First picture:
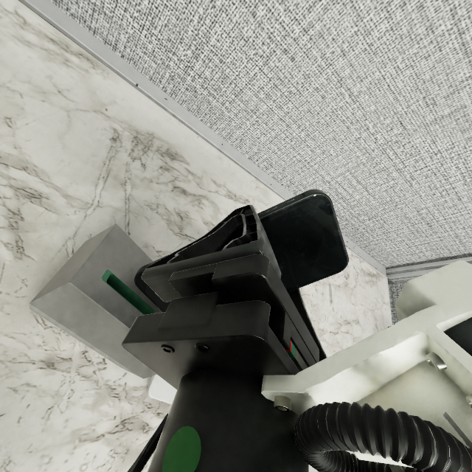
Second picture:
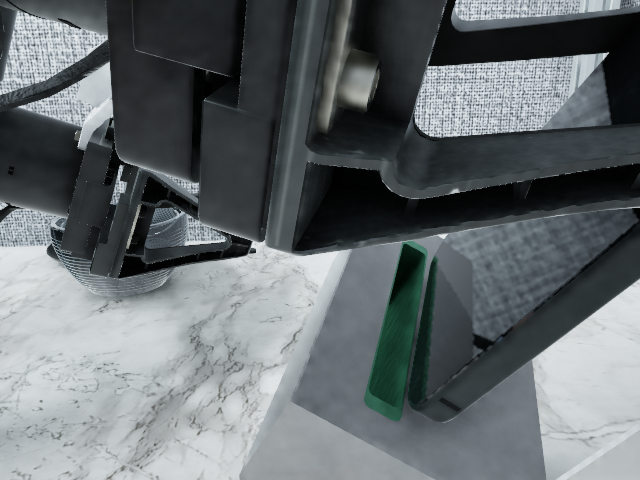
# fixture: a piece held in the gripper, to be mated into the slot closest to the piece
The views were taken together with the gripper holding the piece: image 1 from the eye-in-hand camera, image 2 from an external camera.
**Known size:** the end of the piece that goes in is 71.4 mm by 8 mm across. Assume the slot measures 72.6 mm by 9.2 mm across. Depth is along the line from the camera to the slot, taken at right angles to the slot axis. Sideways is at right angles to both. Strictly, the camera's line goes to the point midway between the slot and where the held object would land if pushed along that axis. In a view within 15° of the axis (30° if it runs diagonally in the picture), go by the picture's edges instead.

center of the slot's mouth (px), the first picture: (144, 308)
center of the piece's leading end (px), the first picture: (158, 304)
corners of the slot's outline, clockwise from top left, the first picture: (111, 272), (175, 329), (172, 339), (105, 281)
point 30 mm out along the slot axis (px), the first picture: (176, 294)
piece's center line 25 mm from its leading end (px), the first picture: (185, 293)
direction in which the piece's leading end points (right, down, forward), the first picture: [-0.90, 0.41, 0.18]
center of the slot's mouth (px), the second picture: (402, 310)
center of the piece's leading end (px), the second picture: (429, 328)
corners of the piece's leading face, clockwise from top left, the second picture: (429, 261), (448, 273), (429, 421), (402, 405)
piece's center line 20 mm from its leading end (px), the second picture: (473, 286)
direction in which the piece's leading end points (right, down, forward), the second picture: [-0.45, 0.66, 0.61]
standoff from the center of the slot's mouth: 5 mm
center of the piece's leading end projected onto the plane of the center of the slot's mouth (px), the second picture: (420, 338)
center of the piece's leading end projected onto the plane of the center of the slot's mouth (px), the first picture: (153, 306)
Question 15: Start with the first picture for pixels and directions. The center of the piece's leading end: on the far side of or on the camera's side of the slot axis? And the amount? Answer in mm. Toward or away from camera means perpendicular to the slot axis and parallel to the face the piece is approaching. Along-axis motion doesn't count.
10 mm to the far side
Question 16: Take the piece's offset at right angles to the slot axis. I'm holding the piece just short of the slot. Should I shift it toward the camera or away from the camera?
I should shift it toward the camera.
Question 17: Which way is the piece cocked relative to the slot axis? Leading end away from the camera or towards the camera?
towards
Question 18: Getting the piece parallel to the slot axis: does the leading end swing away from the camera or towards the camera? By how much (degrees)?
5.1° away
